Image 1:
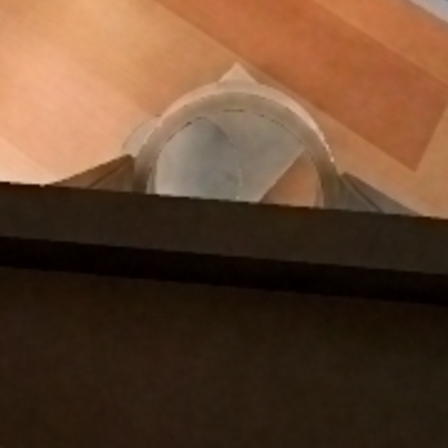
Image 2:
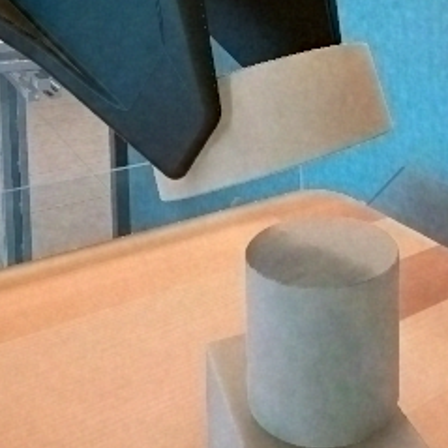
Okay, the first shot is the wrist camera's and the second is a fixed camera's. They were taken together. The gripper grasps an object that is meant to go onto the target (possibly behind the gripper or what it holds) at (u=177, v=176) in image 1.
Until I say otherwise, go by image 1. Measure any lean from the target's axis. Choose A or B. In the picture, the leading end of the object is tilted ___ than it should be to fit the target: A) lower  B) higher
B
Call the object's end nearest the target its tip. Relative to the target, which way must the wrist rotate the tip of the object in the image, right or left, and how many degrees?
Left, 6 degrees
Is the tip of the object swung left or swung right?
It's swung right.
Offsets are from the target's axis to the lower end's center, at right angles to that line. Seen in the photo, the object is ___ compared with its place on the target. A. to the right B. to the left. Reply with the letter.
A
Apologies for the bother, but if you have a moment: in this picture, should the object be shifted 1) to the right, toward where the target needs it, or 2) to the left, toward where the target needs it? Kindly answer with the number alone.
2
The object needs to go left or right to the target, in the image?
Left
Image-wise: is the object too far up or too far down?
Too far down
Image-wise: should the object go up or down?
Up
